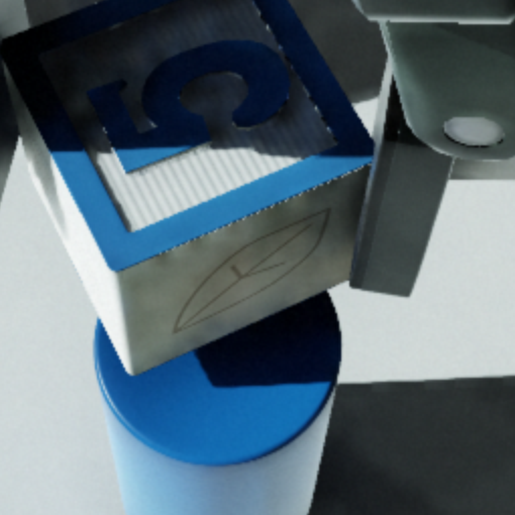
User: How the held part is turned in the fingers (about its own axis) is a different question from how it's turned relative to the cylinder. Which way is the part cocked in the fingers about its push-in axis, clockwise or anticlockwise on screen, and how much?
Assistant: anticlockwise, 35.7°
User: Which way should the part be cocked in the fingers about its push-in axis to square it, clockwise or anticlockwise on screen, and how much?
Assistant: clockwise, 35.7°
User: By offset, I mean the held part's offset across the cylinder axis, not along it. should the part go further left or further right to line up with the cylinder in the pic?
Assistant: further right
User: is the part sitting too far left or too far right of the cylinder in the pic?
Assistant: too far left
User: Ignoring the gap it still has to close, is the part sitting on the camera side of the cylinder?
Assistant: No
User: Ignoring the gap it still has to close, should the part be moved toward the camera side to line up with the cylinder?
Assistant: Yes
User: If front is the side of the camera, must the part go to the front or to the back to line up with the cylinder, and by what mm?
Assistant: To the front, 13 mm.
